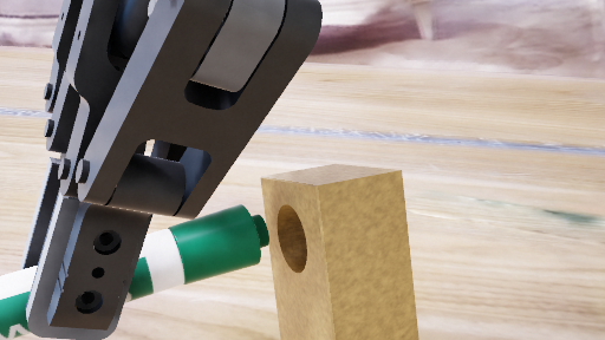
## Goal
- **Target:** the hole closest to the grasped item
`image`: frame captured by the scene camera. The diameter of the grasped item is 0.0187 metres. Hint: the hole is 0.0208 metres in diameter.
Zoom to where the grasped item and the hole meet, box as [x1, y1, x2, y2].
[70, 40, 370, 340]
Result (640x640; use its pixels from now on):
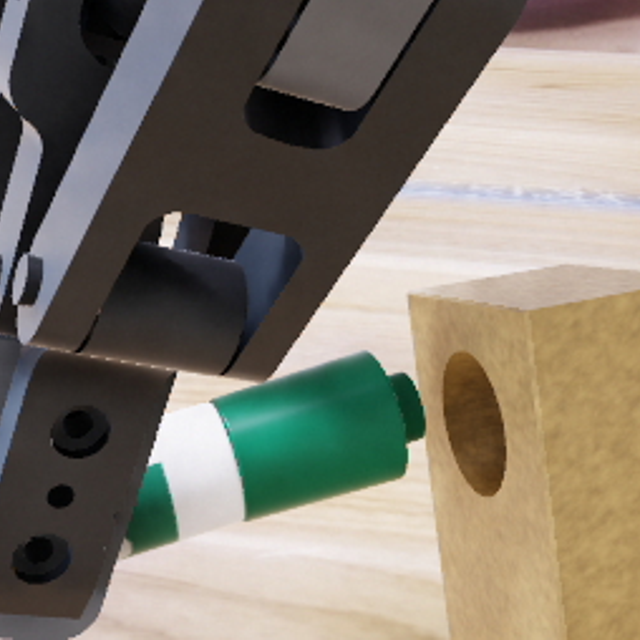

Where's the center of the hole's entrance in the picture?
(472, 423)

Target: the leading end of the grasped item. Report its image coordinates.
(412, 404)

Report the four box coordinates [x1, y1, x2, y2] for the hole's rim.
[442, 350, 506, 496]

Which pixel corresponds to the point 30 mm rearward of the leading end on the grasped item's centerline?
(205, 467)

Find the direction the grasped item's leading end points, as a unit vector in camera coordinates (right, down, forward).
[0.90, -0.25, 0.36]

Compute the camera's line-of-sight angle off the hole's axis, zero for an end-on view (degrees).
67 degrees

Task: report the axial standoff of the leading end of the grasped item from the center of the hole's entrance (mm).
7 mm

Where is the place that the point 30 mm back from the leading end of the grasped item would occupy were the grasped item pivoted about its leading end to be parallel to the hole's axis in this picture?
(203, 448)

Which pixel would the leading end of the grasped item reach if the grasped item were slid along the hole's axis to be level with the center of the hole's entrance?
(456, 395)

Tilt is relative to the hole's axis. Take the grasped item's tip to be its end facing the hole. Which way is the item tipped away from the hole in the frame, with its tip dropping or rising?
rising

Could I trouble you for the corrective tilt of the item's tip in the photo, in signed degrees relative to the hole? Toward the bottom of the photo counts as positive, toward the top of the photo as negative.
+5°

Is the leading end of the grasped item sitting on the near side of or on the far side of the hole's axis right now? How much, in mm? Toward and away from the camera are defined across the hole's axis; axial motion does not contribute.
Far side, 4 mm

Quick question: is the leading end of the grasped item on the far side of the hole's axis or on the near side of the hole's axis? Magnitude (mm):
Far side, 4 mm

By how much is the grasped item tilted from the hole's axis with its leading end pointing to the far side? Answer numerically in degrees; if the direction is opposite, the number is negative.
-4

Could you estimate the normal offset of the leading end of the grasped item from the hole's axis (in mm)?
6 mm
